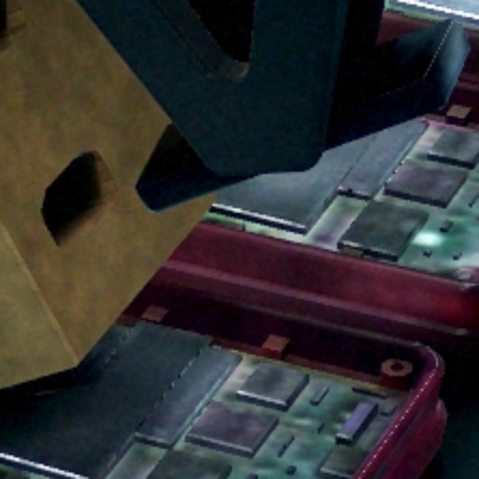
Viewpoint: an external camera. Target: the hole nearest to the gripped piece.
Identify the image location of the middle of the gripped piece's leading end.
(155, 170)

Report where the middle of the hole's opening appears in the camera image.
(78, 198)

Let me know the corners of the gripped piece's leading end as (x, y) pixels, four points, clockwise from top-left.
(162, 122), (183, 154), (148, 220), (127, 187)

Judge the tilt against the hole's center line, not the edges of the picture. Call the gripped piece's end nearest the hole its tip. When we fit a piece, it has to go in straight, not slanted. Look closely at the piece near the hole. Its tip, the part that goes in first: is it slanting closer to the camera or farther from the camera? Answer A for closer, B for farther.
A

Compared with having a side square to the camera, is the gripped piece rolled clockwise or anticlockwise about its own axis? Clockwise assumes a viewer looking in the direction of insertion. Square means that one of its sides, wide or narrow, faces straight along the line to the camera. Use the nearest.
anticlockwise

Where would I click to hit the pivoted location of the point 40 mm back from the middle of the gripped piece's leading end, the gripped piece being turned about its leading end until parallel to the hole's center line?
(407, 89)

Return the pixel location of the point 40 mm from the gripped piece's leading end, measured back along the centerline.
(412, 75)

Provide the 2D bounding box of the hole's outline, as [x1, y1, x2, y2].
[42, 150, 117, 253]

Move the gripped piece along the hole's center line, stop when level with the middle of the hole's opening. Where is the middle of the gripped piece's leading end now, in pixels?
(76, 196)

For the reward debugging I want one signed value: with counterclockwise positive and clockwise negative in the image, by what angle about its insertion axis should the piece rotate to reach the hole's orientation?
-7°

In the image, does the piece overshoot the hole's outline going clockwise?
No.

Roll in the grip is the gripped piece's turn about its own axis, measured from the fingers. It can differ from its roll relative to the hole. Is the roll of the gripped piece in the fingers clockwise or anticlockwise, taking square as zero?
anticlockwise

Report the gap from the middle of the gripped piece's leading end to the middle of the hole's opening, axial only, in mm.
13.2 mm

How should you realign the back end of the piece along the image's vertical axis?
Tilt it down

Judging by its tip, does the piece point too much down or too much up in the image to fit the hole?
down
